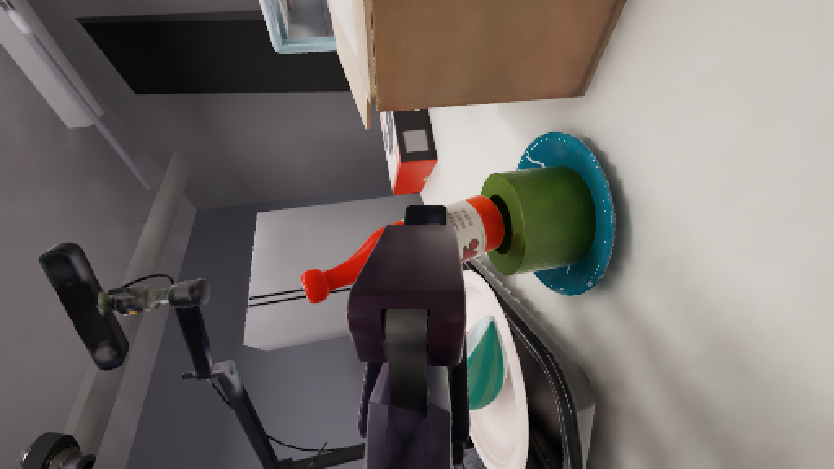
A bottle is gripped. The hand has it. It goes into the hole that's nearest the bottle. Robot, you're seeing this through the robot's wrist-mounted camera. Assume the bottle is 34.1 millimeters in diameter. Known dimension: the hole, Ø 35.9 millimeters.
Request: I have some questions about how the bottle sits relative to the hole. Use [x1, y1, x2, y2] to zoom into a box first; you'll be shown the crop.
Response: [270, 90, 570, 390]
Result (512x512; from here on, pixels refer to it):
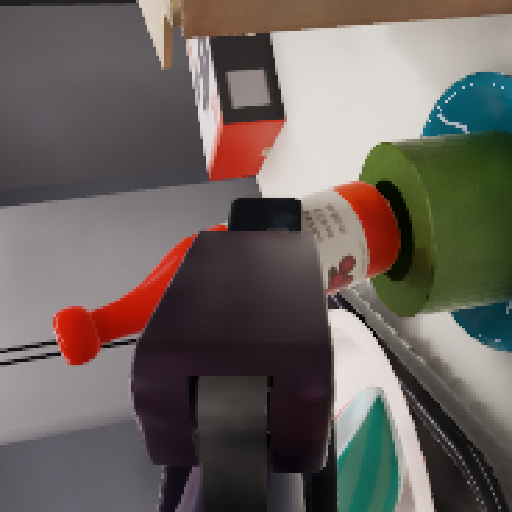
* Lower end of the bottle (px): (373, 224)
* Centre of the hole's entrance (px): (388, 231)
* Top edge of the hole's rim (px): (381, 180)
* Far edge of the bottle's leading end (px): (350, 229)
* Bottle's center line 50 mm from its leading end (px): (245, 271)
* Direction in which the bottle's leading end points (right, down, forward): [0.89, -0.32, 0.33]
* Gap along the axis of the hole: 4.7 mm
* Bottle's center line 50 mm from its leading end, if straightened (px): (232, 244)
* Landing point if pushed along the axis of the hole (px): (385, 222)
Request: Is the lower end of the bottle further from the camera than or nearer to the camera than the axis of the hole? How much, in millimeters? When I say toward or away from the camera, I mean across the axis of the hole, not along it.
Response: Can't tell exactly from this view: probably between 2.0 mm nearer and 8.0 mm further. I'd look again from closer, or from another side.
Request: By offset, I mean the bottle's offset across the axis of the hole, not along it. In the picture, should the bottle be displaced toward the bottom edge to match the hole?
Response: Yes
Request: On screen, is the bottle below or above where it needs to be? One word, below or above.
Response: above
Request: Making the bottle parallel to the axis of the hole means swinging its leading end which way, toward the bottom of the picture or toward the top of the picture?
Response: Down
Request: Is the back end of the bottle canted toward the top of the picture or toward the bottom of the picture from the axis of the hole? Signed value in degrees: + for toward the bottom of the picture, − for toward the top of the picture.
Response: 11
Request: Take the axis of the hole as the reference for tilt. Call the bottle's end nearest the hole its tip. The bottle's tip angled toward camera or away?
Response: away
